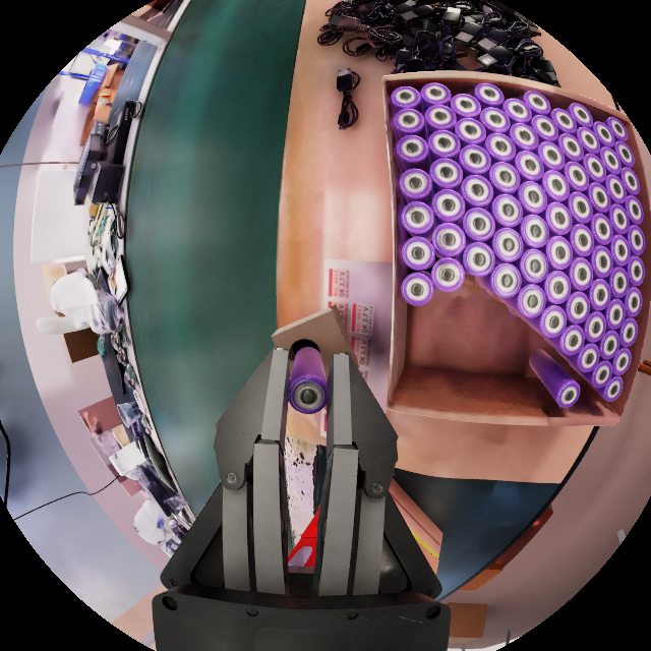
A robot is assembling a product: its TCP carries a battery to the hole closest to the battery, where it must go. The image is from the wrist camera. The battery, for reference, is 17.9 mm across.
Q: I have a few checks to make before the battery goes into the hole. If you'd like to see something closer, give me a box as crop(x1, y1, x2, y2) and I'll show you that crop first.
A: crop(270, 310, 380, 420)
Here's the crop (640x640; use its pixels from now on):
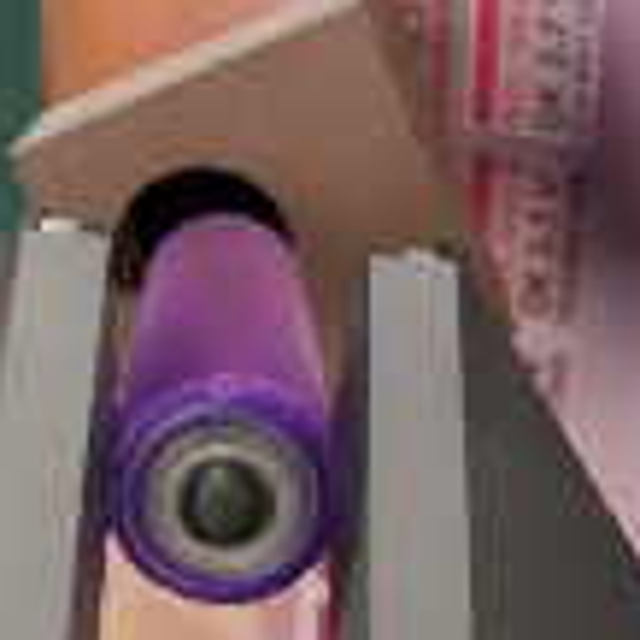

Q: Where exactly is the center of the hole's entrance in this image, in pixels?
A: (202, 257)

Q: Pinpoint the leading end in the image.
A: (224, 287)

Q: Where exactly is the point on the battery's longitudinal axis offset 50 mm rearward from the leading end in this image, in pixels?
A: (223, 435)

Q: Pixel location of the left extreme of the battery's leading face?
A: (146, 288)

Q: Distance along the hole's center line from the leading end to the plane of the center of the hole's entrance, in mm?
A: Hard to tell when looking along the axis: about 0 to 10 mm. A look from the side would help.

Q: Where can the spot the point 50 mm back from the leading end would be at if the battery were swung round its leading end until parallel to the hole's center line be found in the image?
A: (220, 441)

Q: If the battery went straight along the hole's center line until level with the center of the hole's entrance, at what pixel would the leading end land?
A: (224, 275)

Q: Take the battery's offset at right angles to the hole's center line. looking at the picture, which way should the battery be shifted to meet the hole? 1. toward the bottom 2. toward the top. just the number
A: 2

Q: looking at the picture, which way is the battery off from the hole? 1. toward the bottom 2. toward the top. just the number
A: 1

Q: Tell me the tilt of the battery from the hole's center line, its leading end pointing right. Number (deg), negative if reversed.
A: 0

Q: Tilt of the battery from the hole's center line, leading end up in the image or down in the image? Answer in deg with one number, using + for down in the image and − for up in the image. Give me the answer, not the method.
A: +1
